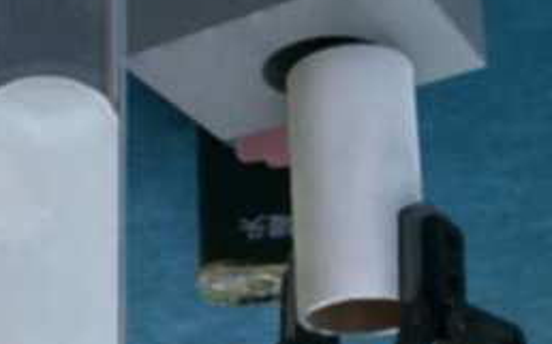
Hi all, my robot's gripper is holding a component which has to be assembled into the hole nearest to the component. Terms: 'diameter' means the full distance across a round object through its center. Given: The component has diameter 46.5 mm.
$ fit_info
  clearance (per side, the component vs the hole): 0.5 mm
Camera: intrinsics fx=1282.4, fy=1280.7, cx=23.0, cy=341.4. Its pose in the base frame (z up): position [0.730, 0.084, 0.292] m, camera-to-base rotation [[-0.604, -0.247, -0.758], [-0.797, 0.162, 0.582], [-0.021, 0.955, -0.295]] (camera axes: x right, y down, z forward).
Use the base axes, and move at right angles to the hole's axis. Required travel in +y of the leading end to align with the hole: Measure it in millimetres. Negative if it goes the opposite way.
+6.2
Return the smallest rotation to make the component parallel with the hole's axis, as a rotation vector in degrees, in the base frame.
[0, 0, 0]
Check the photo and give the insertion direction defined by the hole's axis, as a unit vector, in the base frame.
[0.00, 0.00, -1.00]
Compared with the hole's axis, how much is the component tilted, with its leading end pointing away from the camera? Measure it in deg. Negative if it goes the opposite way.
0
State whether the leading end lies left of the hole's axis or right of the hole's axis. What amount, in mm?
Right, 8.7 mm
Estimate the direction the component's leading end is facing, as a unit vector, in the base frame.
[0.00, 0.00, -1.00]
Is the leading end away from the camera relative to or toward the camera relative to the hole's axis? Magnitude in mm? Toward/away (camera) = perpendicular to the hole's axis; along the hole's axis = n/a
Away, 4.8 mm
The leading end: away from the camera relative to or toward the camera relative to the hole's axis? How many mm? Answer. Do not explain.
Away, 4.8 mm
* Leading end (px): (349, 76)
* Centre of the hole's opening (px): (324, 68)
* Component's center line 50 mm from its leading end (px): (356, 197)
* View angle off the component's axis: 62°
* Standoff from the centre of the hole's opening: 1.8 mm
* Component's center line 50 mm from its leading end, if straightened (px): (356, 197)
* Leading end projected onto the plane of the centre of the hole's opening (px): (348, 71)
